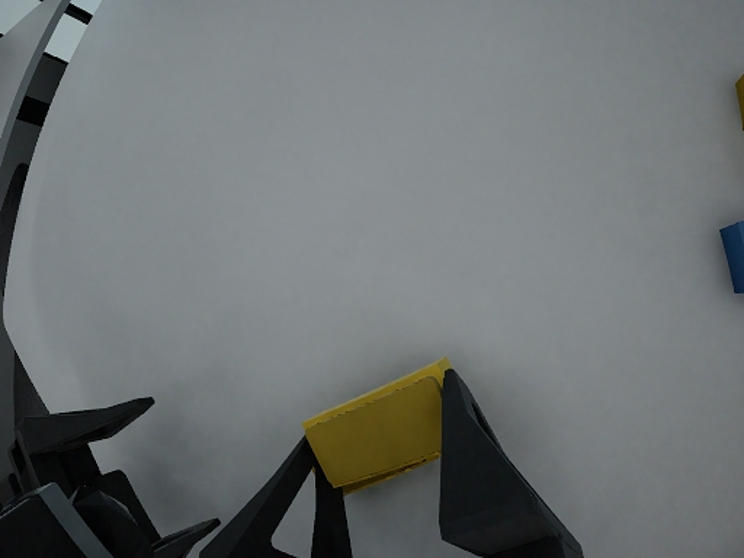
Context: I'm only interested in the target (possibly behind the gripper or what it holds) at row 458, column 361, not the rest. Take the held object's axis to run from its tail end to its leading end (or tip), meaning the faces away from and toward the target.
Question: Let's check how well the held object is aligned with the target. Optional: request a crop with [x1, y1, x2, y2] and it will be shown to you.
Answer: [250, 238, 570, 558]
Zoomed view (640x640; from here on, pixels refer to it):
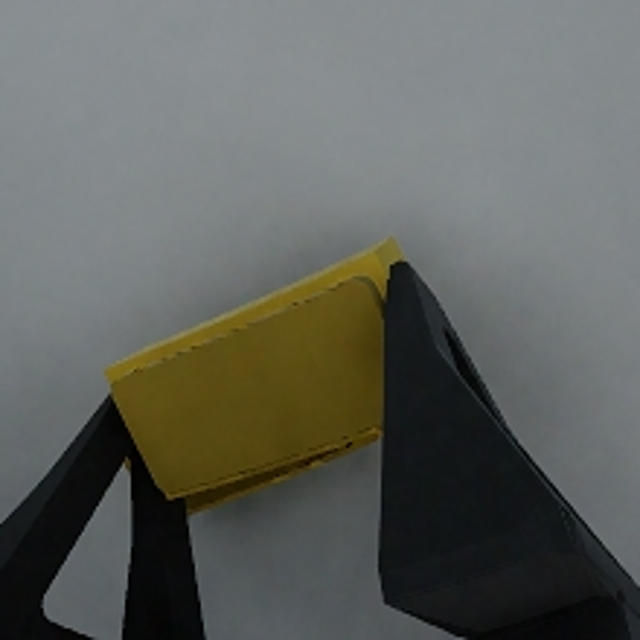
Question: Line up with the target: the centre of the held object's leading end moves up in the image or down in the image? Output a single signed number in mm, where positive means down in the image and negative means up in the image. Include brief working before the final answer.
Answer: Leading end at [292, 362], target at [223, 440]
Gap along the axis ≈ 2.4 mm
Pushed straight on, it lands at [296, 359]
Its miss has a component of 90.2 px up in the image
Scale that way ≈ 4.09 px/mm
Offset = 90.2 / 4.09 = 22.1 mm
So: +22.1
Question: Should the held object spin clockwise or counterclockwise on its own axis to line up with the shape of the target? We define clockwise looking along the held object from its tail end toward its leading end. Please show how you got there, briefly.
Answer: Across its leading end, its midline runs from [261, 297] to [324, 426]
Matched to the target, that would run from [256, 299] to [328, 424]
So it's rolled about 4° clockwise
So: counterclockwise
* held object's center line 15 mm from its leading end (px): [269, 384]
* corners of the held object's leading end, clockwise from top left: [145, 347], [393, 235], [459, 372], [204, 466]
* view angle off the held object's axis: 25°
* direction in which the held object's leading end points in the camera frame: [0.36, 0.05, 0.93]
